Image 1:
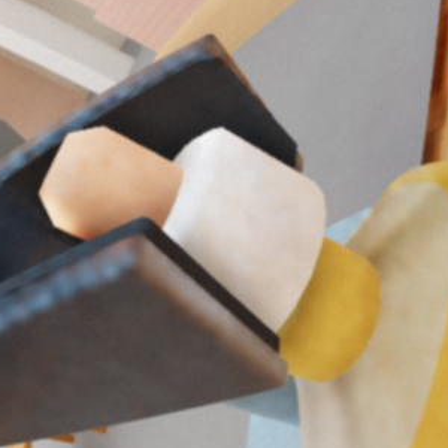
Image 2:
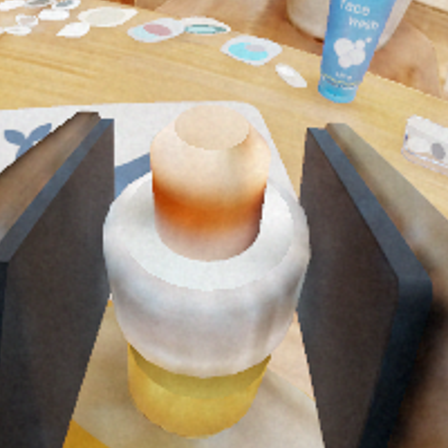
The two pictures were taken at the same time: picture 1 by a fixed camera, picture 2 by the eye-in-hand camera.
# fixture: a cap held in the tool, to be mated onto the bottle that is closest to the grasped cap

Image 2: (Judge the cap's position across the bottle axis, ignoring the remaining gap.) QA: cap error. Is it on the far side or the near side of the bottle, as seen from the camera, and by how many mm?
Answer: Far side, 5.2 mm
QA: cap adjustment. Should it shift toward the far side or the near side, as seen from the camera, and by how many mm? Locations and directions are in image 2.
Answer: Near side, 5.2 mm
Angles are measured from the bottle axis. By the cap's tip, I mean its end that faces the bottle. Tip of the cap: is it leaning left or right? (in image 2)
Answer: Right.
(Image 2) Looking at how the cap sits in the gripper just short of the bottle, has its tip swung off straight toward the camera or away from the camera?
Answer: Its tip has swung 3° away from the camera.
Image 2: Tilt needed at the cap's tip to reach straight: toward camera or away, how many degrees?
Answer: Toward, 3°
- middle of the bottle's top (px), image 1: (264, 288)
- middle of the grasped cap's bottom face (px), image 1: (264, 267)
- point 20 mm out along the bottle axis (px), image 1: (158, 244)
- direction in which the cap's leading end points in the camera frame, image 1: [0.76, 0.38, 0.52]
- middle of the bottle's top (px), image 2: (201, 334)
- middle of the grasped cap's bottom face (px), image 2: (204, 296)
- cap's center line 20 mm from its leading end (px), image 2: (208, 215)
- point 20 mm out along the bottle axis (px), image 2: (215, 257)
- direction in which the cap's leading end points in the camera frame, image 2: [-0.02, 0.62, 0.79]
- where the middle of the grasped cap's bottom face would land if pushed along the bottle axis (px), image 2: (202, 309)
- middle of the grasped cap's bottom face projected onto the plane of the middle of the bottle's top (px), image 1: (282, 275)
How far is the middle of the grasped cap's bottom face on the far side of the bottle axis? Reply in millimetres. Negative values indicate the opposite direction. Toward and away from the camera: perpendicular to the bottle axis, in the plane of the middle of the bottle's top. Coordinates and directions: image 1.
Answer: -4.0
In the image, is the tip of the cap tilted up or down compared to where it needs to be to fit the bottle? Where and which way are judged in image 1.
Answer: down
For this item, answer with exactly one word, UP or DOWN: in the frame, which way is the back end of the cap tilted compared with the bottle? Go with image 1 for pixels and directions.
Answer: UP
